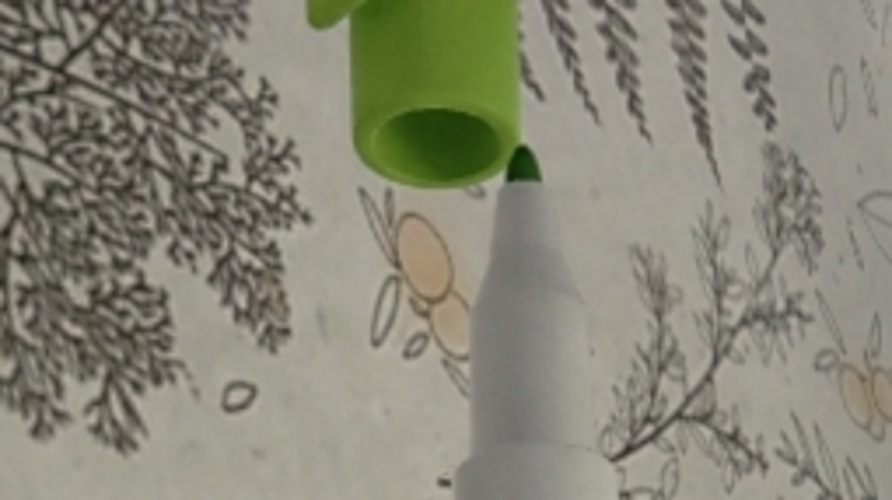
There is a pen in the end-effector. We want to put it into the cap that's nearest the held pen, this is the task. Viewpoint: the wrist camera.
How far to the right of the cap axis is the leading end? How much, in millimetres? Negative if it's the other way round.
6
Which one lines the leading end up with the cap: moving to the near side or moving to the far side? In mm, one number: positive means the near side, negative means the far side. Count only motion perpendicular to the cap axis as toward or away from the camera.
-3
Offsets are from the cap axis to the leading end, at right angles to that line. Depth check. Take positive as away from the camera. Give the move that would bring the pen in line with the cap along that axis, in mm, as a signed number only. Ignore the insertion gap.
+3
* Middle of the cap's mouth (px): (436, 144)
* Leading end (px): (522, 145)
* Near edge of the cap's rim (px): (434, 108)
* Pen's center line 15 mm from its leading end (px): (529, 352)
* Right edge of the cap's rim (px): (500, 143)
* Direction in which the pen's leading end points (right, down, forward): [-0.04, -0.94, 0.33]
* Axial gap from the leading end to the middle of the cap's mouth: 2 mm
